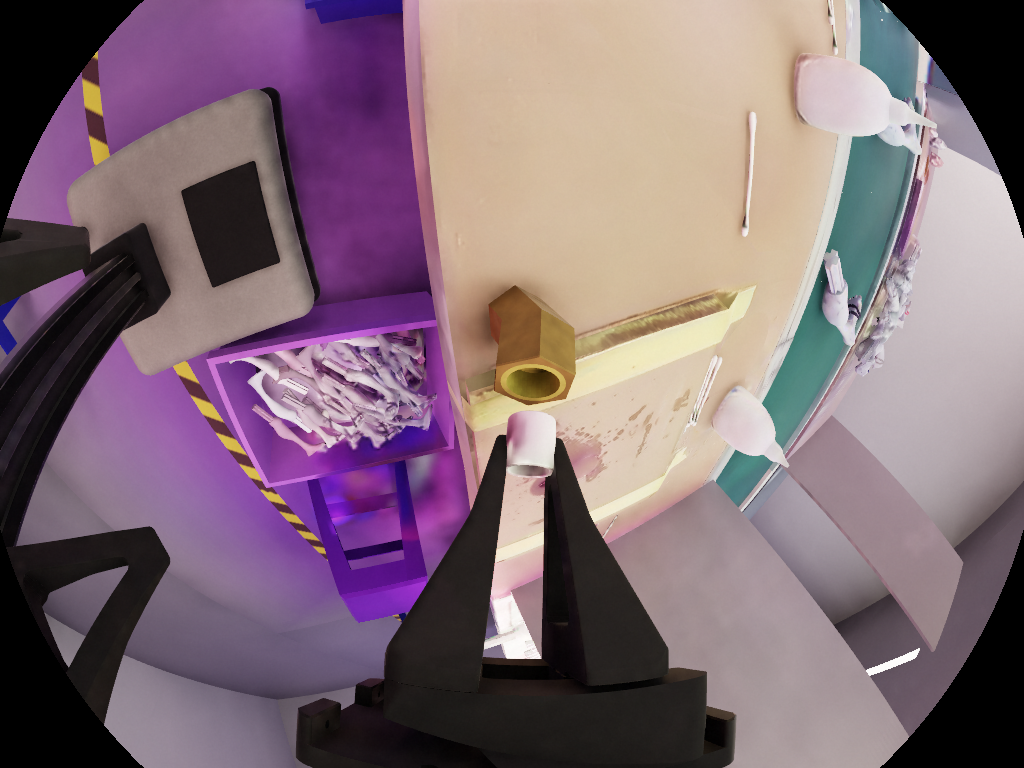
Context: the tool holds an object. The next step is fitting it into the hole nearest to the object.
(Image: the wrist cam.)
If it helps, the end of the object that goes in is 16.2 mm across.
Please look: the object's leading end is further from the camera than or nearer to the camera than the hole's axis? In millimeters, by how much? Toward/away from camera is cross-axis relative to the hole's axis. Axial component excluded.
8.6 mm further
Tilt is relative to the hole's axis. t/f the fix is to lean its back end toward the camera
true
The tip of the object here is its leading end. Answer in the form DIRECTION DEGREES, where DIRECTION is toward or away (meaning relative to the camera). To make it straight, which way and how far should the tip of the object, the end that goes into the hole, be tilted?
away 4.2
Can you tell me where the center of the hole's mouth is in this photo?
x=533, y=383
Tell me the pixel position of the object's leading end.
x=531, y=420
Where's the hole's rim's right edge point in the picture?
x=560, y=385
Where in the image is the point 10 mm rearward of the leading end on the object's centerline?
x=530, y=448
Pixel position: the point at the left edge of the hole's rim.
x=506, y=382
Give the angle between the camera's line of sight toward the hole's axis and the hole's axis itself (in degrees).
56.1
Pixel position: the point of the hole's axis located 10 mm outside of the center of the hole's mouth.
x=531, y=410
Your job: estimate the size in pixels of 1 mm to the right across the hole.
3.1
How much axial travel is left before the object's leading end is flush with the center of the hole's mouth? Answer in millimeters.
8.8 mm
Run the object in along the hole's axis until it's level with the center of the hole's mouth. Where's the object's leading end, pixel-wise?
x=533, y=397
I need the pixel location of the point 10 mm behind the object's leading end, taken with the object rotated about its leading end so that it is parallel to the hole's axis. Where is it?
x=530, y=447
